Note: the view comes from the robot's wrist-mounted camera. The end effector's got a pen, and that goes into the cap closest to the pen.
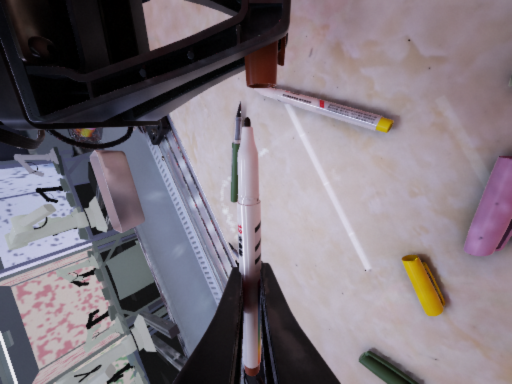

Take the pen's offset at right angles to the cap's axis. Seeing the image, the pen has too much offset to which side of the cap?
The left
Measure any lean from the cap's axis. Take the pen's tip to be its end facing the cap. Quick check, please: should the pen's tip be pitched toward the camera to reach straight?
Yes
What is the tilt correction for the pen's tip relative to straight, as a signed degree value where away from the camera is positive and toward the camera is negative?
-2°
